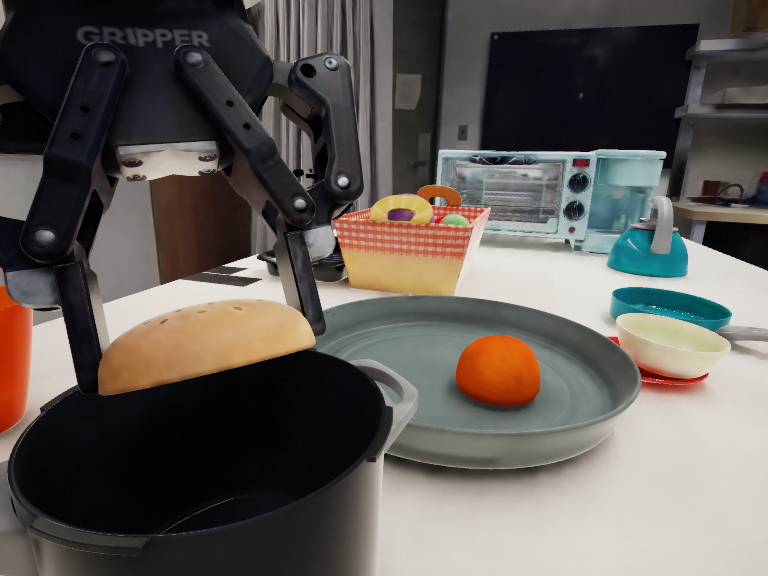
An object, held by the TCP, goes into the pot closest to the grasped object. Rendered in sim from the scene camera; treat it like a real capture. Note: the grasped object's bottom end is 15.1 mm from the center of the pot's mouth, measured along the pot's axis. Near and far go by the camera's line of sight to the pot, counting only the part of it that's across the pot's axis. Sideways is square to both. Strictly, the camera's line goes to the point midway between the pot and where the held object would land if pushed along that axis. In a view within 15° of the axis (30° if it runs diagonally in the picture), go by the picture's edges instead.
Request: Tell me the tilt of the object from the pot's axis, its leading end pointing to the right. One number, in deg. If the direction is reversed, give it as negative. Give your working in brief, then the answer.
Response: Leading end at (217, 369)
20 mm back along its center line: (205, 310)
If it were straight, that would be at (213, 311)
The difference has a component of 7.5 px to the left
At about 3.28 px/mm, that's 7.5 / 3.28 = 2.3 mm
Its upper end leans asin(2.3 / 20) = 7° that way, so its leading end points to the right
Answer: 7
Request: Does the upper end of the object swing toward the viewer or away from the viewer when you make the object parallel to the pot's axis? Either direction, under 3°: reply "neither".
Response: Toward
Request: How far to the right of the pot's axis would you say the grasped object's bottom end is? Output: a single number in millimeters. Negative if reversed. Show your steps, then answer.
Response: Leading end at (217, 369), pot at (220, 408)
Gap along the axis ≈ 15.1 mm
Pushed straight in, it lands at (220, 410)
Its miss has a component of 0.9 px to the left
Scale that way ≈ 3.15 px/mm
Offset = 0.9 / 3.15 = 0.3 mm
Answer: -0.3
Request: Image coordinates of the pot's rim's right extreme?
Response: (373, 385)
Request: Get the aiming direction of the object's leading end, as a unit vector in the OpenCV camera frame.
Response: [0.22, 0.97, -0.07]
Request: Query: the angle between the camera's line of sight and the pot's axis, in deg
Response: 61°
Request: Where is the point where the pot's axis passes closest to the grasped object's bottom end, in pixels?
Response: (218, 368)
